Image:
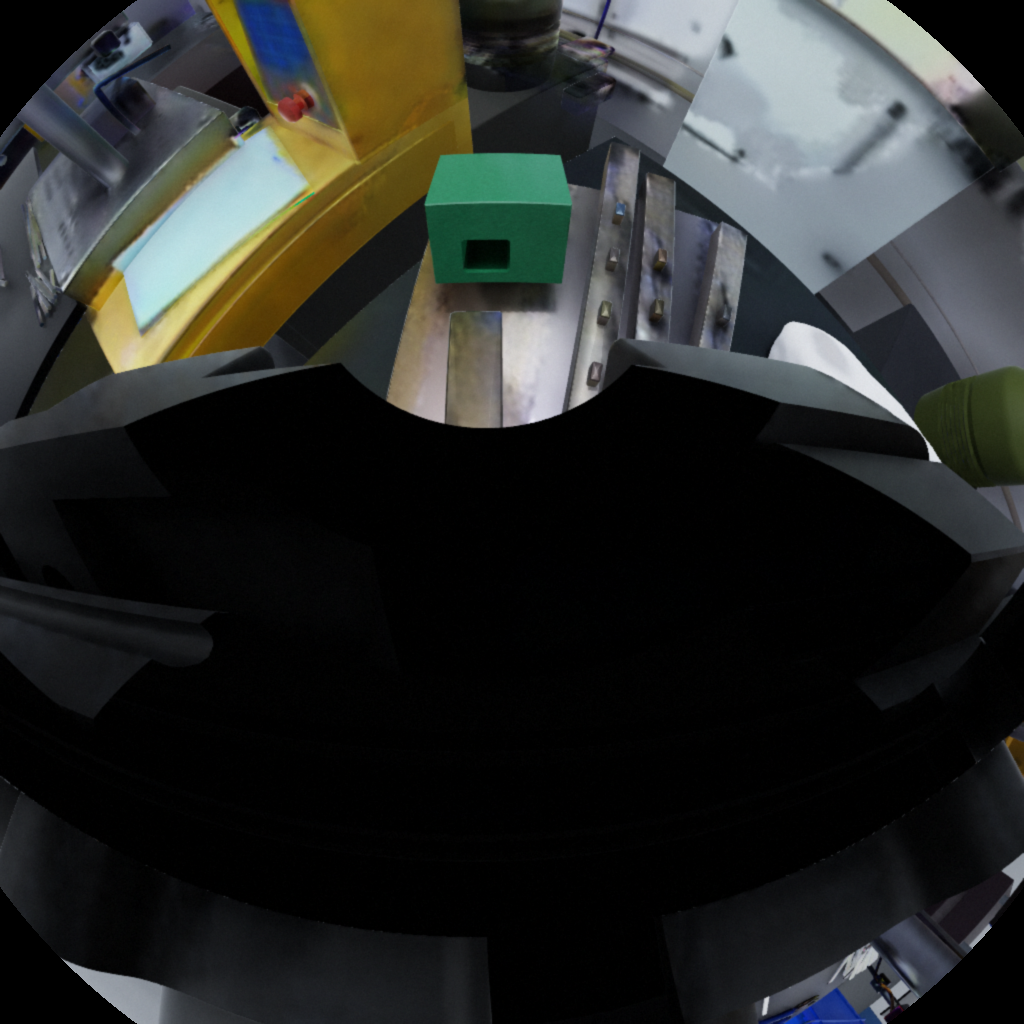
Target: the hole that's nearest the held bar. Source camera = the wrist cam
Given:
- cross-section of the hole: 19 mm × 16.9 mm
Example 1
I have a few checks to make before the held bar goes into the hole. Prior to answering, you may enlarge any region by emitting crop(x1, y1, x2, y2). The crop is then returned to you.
crop(330, 190, 630, 490)
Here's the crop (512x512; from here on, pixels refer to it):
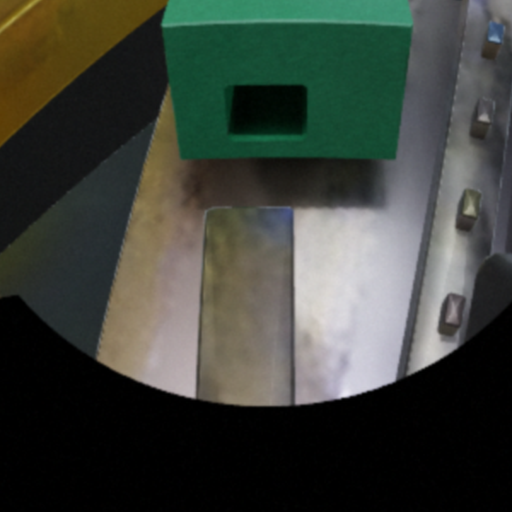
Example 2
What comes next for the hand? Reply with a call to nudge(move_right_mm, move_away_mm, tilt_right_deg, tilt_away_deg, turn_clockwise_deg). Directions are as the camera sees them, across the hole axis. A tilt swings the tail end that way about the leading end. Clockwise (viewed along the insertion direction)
nudge(1.7, -5.3, -2, -11, 0)
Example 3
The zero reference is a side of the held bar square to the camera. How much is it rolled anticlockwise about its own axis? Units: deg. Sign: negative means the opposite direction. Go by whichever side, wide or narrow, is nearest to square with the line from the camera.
+3
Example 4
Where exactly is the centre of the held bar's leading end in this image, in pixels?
[251, 226]
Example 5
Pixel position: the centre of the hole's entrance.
[266, 113]
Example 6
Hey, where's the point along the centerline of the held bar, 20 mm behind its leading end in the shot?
[248, 307]
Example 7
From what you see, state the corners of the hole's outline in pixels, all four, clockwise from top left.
[223, 85], [307, 84], [306, 140], [227, 141]
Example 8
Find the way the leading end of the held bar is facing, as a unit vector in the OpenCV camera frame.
[-0.01, -0.98, 0.18]
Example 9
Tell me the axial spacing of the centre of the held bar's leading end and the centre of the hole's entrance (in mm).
34.8 mm
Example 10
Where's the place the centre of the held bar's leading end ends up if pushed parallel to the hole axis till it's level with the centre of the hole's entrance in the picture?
[257, 130]
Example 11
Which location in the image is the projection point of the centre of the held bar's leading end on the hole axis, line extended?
[260, 208]
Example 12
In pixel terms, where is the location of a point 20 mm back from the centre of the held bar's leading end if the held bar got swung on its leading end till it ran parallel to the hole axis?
[246, 296]
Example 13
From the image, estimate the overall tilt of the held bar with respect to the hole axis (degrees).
11 degrees
